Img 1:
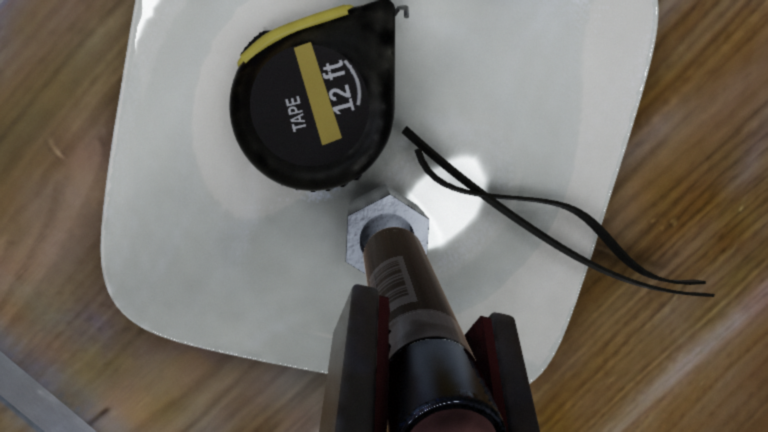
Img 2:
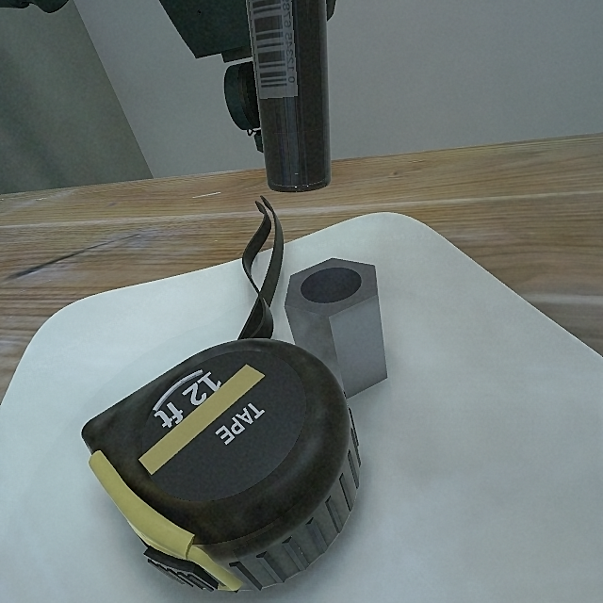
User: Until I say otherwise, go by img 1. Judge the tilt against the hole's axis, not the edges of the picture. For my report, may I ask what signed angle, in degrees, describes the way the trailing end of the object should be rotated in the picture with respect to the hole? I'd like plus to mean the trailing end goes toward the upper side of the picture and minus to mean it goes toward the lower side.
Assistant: +10°
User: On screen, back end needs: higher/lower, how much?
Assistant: Higher, 10°
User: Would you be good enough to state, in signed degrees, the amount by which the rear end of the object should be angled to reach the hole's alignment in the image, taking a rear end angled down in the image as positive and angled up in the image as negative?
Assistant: -10°
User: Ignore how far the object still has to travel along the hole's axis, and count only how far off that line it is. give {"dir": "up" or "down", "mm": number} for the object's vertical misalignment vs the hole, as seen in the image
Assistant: {"dir": "up", "mm": 4}
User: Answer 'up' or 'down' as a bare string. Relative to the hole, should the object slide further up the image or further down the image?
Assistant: down
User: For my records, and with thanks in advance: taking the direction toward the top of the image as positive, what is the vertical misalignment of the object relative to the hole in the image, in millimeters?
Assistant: +4 mm
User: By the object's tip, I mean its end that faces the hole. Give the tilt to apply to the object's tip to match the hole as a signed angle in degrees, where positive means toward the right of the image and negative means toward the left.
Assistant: +3°
